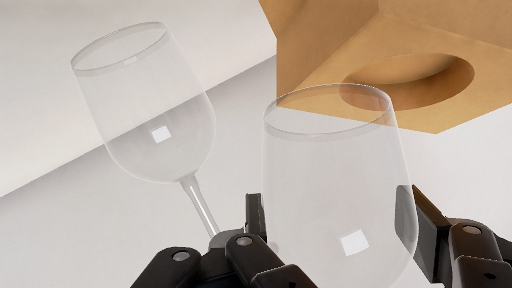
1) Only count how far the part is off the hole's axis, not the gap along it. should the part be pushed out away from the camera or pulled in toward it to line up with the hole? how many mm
pushed out away from the camera, 15.3 mm

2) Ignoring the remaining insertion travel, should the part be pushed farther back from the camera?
Yes.

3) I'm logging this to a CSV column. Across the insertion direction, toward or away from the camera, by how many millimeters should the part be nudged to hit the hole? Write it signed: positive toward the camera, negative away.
-15.3

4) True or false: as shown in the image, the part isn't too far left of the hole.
False

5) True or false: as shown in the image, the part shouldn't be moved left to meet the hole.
True

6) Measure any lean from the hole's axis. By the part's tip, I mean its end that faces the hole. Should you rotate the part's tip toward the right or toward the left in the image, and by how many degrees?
Toward the right, 3°

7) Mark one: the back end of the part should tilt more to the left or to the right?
left
